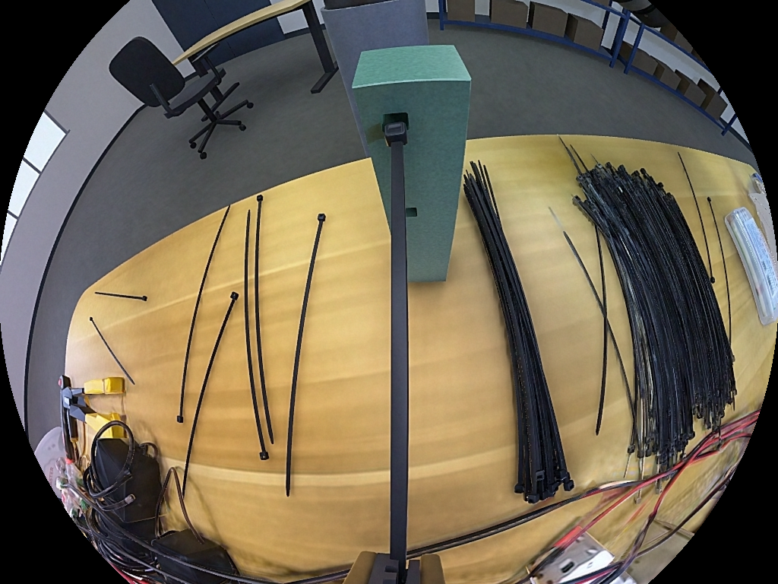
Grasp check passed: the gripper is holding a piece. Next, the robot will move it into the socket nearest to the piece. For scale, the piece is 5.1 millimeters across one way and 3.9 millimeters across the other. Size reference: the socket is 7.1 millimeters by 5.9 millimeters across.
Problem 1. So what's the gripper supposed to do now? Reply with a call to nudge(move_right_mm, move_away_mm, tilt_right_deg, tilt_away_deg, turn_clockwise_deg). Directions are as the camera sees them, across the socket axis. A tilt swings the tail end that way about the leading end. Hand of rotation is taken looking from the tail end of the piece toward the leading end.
nudge(-0.4, 0.0, -1, -1, 5)
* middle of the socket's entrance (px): (394, 122)
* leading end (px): (396, 127)
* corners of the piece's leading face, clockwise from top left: (384, 123), (404, 120), (407, 132), (387, 135)
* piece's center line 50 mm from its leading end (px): (399, 337)
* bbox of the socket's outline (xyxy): [378, 112, 409, 132]
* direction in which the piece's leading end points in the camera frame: [0.00, -0.95, 0.31]
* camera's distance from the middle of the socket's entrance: 7.3 cm
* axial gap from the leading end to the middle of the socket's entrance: 2.5 mm
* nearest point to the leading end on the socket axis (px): (394, 127)
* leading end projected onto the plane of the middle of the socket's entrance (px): (396, 122)
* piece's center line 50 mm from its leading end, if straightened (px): (395, 336)
